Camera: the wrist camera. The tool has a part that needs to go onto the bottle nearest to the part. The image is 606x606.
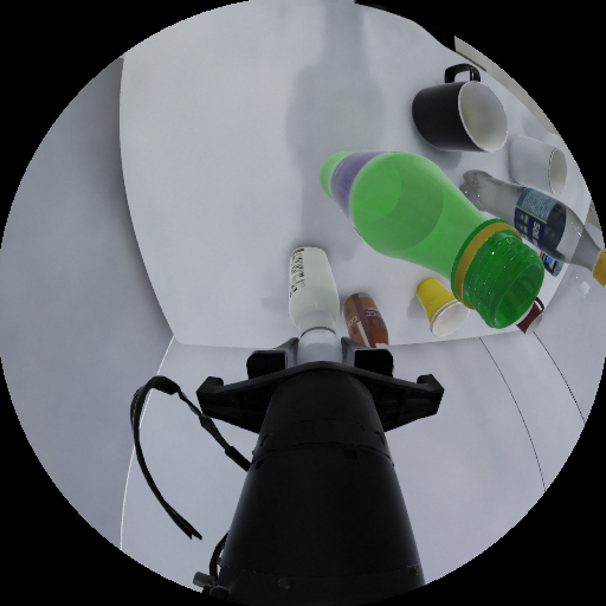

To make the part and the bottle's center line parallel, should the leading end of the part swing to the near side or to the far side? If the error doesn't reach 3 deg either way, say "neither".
Near side
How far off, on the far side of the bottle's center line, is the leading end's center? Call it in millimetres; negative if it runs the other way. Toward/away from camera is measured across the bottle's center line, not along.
3.7
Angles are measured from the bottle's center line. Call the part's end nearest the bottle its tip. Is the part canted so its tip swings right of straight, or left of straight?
Right
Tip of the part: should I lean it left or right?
Left.
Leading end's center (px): (319, 348)
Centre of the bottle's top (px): (318, 339)
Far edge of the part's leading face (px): (321, 364)
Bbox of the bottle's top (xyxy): [299, 326, 336, 350]
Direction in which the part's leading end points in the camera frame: [0.06, -0.41, 0.91]
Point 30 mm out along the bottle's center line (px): (322, 367)
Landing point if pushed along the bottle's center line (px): (318, 342)
